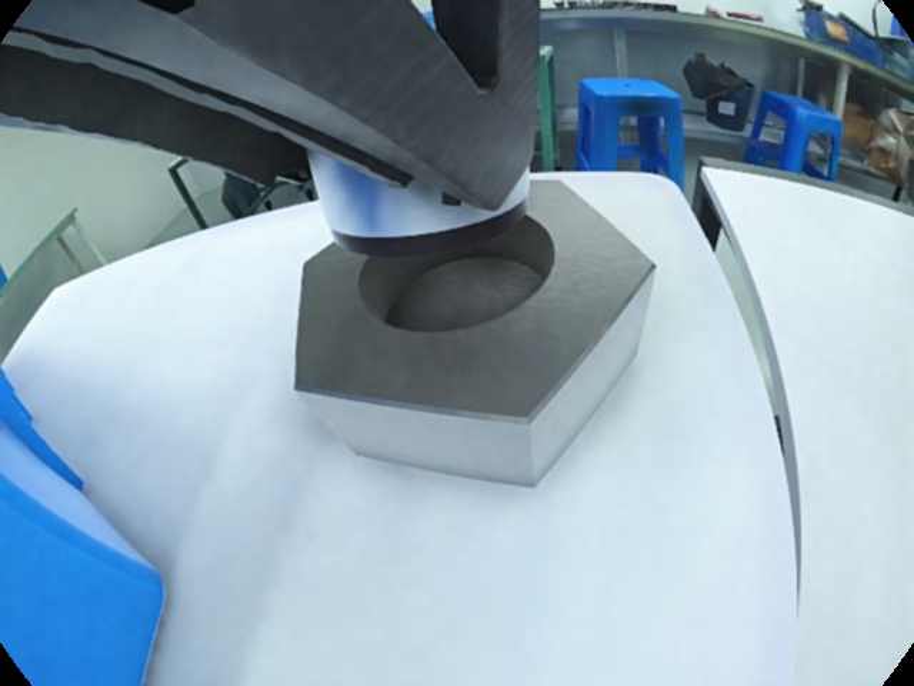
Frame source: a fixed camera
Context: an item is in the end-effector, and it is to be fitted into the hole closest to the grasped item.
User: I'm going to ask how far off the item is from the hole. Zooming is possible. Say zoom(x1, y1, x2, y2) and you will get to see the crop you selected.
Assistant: zoom(250, 120, 610, 480)
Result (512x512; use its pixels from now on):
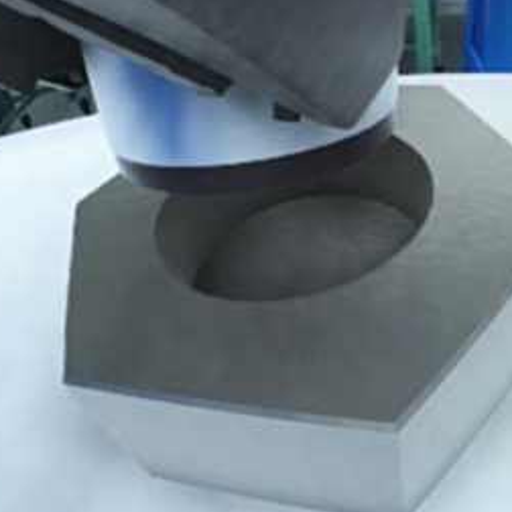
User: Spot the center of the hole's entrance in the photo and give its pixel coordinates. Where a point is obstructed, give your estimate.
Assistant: [288, 193]
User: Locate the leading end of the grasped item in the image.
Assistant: [253, 125]
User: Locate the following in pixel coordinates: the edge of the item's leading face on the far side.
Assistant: [242, 87]
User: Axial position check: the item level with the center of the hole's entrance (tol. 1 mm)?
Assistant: no
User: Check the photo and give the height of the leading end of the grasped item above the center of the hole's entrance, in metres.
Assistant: 0.0108 m
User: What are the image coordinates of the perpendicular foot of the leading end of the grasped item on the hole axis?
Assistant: [270, 125]
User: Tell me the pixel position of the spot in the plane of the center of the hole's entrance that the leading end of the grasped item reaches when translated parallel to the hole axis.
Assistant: [273, 193]
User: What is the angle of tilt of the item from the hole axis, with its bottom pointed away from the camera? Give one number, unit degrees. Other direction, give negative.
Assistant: -6
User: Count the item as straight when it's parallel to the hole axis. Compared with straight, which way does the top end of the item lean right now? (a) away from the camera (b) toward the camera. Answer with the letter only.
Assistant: a
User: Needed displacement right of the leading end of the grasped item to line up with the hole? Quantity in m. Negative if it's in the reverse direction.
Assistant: 0.0020
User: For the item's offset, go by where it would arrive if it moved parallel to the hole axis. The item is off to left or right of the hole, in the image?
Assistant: Left
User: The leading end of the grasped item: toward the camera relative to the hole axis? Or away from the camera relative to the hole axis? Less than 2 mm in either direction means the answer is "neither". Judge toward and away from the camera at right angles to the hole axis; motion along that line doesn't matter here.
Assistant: neither
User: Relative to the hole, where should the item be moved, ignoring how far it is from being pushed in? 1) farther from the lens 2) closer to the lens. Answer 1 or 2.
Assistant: 2
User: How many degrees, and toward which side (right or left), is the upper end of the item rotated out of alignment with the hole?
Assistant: 7° to the right
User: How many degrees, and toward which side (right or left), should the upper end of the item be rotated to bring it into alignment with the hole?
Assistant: 7° to the left
